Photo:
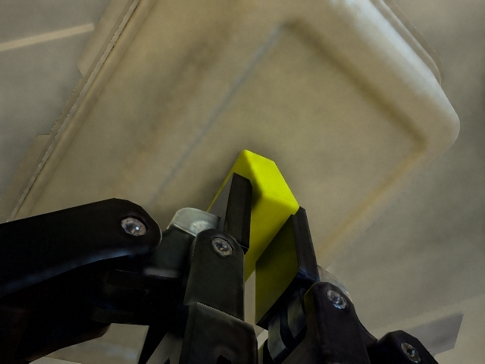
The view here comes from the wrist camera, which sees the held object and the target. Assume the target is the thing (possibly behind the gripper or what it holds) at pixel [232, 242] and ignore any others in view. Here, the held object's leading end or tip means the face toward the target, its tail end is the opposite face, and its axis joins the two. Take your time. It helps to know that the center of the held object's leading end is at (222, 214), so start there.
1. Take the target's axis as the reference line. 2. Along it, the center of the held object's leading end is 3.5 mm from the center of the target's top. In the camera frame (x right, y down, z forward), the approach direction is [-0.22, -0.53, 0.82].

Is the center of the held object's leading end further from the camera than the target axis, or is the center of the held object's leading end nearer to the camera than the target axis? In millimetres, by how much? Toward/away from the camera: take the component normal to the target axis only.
18.9 mm nearer

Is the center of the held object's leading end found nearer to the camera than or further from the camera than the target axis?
Nearer

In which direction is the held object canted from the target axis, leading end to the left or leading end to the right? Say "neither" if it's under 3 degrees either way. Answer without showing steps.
neither

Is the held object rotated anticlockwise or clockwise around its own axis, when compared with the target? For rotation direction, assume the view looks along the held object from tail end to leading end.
Anticlockwise

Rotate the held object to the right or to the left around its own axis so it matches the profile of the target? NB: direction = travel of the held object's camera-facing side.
Right
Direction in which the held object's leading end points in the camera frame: [-0.21, -0.54, 0.82]
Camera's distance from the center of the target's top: 15.9 cm
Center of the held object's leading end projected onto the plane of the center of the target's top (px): (220, 209)
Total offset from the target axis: 18.9 mm
